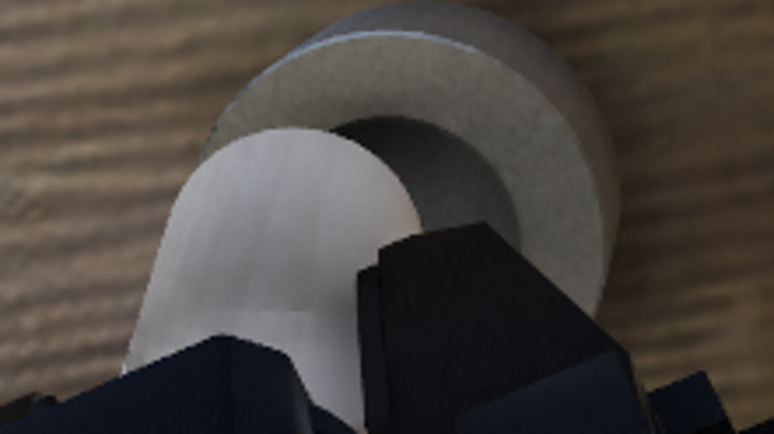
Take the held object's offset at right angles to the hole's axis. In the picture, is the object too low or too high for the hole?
It's too high in the picture.
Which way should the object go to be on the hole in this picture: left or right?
right
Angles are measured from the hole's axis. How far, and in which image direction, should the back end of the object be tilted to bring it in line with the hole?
11° to the left
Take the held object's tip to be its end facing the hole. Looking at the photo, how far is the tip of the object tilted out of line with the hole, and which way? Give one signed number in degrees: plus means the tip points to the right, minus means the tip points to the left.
-11°
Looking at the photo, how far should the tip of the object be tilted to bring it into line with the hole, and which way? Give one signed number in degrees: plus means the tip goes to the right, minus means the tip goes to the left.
11°
